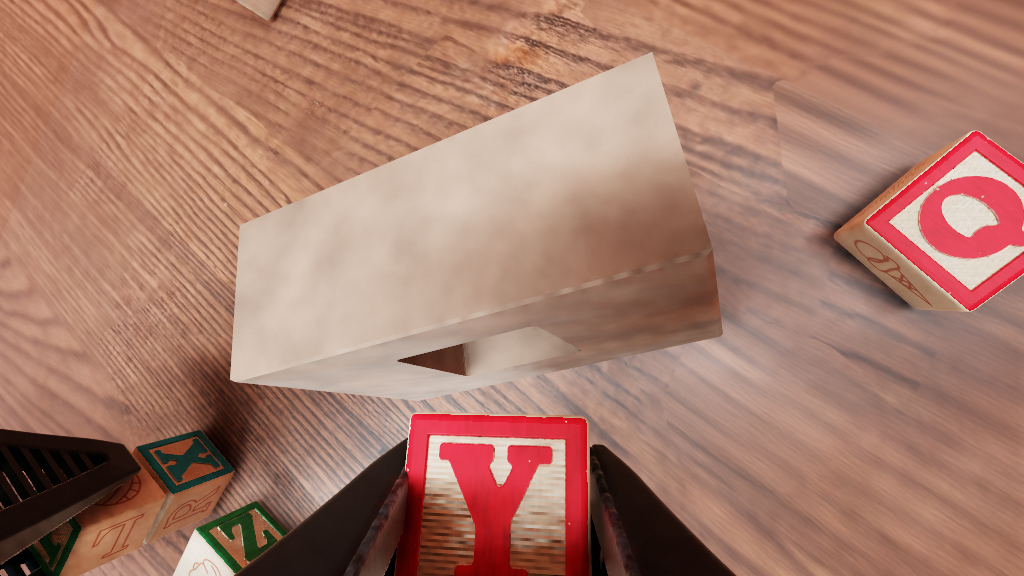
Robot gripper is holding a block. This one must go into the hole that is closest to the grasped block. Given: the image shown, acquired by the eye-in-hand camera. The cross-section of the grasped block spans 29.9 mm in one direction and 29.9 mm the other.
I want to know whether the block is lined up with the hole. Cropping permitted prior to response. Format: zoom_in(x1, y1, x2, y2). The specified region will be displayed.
zoom_in(300, 86, 790, 576)
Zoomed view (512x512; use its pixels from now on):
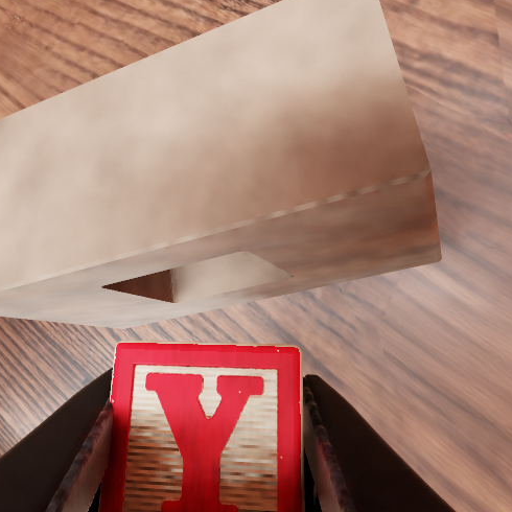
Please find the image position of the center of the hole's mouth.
(204, 281)
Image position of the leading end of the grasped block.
(218, 348)
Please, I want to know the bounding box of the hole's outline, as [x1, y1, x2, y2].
[98, 250, 295, 303]
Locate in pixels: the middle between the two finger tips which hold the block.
(217, 425)
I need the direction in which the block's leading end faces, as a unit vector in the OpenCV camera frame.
[0.04, -0.94, 0.33]
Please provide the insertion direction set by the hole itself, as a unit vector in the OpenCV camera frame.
[-0.14, -0.93, 0.34]
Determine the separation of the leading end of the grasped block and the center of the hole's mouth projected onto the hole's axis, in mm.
14.5
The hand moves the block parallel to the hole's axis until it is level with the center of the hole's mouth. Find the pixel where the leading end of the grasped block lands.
(208, 271)
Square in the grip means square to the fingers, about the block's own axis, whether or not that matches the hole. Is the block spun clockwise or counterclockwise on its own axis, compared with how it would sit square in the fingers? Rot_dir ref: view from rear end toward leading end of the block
Counterclockwise
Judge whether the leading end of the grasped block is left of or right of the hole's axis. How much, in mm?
1.0 mm right
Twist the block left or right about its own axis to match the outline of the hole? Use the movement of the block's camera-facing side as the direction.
Left
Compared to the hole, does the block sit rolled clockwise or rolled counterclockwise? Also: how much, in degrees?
17° clockwise
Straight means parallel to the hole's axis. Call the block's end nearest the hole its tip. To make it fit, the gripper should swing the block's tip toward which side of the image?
Left
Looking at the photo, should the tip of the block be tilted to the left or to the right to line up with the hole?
To the left.
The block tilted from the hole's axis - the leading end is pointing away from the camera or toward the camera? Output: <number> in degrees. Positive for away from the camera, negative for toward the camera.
-1
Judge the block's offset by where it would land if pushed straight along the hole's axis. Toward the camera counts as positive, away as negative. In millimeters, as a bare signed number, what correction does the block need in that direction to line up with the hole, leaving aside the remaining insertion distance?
-8.3
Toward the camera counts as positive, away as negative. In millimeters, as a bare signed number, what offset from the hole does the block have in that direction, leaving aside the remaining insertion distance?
8.3
